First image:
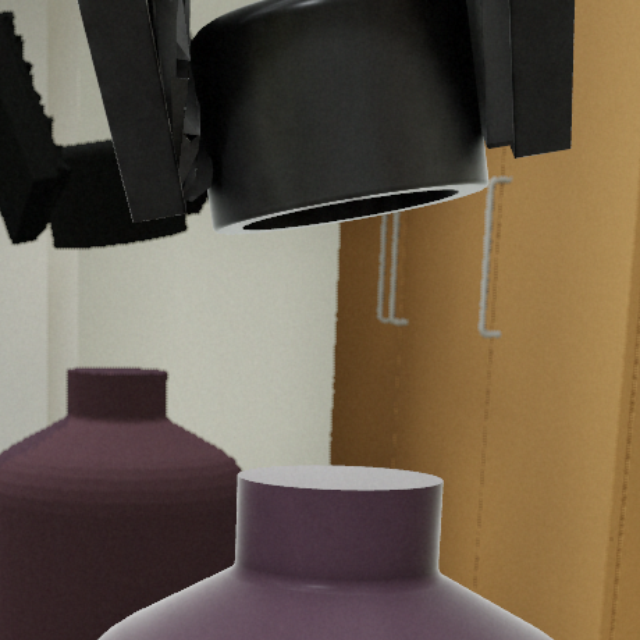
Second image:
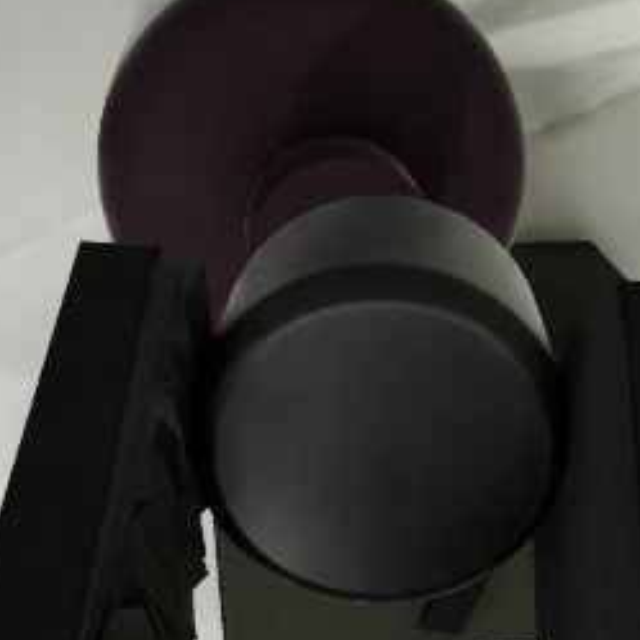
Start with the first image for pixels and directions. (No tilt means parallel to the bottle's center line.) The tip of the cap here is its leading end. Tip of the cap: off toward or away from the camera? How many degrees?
Toward, 2°
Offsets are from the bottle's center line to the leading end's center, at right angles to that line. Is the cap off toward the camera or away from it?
away
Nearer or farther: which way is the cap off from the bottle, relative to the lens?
Farther
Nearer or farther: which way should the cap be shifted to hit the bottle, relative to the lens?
Nearer
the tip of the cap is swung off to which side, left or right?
right
